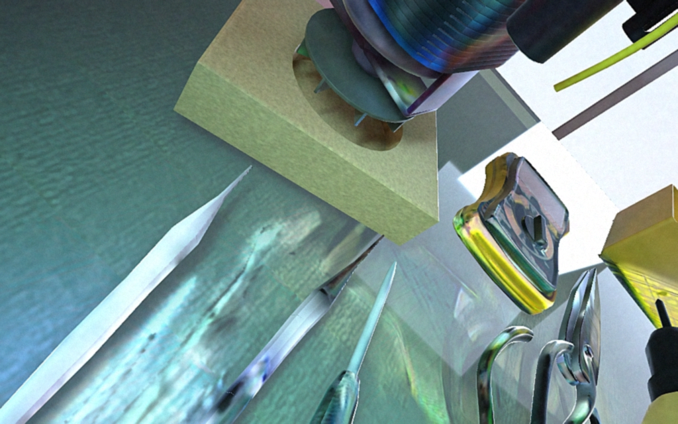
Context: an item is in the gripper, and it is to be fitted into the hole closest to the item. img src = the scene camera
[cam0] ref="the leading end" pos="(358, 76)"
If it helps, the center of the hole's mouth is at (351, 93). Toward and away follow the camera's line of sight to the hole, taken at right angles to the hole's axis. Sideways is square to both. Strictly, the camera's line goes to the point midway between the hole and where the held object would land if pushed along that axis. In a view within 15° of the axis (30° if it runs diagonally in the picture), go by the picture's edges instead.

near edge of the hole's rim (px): (326, 123)
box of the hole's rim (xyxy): [292, 40, 402, 151]
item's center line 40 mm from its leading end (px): (410, 10)
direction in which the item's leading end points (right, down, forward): [-0.51, 0.44, 0.74]
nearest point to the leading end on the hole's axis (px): (360, 84)
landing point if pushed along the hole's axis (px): (350, 85)
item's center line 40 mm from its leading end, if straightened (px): (416, 11)
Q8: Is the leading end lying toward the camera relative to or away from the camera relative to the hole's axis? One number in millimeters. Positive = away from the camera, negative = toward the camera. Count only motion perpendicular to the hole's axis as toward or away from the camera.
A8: 4.6
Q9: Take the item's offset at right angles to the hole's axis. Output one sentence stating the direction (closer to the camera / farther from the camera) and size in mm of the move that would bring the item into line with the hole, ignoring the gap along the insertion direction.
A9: Move it 4.6 mm closer to the camera.
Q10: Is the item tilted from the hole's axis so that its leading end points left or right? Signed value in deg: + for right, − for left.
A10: 3
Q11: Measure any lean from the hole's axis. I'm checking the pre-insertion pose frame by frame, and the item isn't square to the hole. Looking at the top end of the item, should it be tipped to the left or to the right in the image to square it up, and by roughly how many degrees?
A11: To the right, about 3°
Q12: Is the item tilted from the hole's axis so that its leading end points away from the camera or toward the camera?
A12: away
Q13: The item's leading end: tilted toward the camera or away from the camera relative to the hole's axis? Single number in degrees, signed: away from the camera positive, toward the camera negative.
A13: 6
